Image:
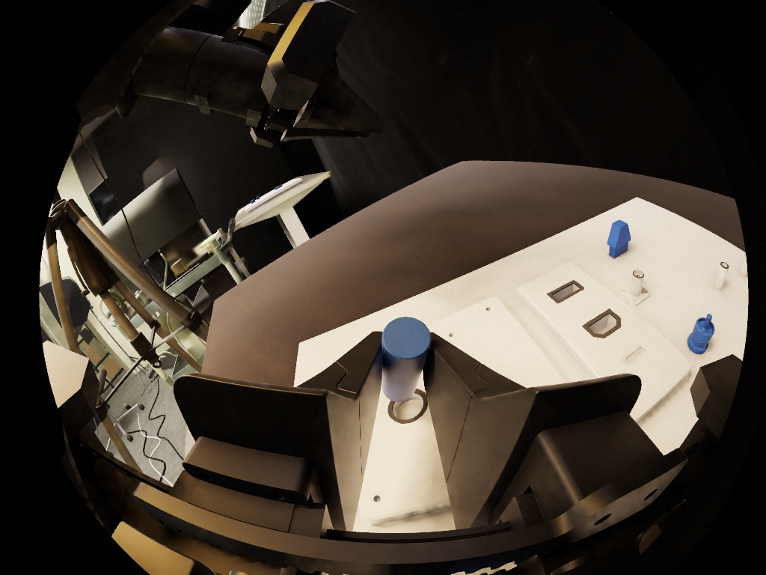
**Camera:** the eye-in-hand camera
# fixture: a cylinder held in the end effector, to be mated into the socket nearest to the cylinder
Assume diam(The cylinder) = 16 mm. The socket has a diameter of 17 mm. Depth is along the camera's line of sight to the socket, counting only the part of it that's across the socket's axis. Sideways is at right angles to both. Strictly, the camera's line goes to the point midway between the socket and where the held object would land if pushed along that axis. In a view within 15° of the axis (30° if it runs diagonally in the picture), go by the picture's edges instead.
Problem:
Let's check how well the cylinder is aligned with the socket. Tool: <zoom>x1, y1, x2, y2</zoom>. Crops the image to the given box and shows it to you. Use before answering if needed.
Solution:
<zoom>290, 320, 480, 510</zoom>
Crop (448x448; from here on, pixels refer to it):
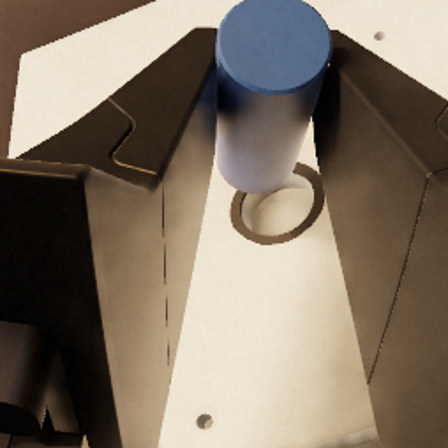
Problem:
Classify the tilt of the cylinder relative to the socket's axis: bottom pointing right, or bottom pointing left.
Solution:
Left
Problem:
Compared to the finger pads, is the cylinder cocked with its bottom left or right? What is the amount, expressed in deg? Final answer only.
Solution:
0°
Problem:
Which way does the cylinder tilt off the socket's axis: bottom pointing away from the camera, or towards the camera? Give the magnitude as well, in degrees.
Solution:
Away, 25°
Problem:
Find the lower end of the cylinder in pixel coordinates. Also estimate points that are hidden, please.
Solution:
[255, 157]
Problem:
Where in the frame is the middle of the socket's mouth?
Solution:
[276, 202]
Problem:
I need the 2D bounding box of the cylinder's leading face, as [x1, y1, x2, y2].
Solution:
[216, 120, 295, 194]
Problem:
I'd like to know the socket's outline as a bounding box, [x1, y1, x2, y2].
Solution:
[240, 170, 314, 235]
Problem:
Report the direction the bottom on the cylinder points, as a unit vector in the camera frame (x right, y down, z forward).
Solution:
[-0.01, 0.63, 0.78]
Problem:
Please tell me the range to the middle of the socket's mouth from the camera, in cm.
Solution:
15.1 cm
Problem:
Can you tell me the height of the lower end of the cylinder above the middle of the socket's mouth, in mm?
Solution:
18.3 mm
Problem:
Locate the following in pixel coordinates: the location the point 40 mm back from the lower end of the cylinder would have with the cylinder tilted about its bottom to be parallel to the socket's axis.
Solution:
[174, 19]
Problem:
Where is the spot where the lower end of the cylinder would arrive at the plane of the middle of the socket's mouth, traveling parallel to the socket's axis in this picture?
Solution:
[283, 201]
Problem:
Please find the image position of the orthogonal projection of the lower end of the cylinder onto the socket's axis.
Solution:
[248, 157]
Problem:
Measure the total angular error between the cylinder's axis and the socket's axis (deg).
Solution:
28°
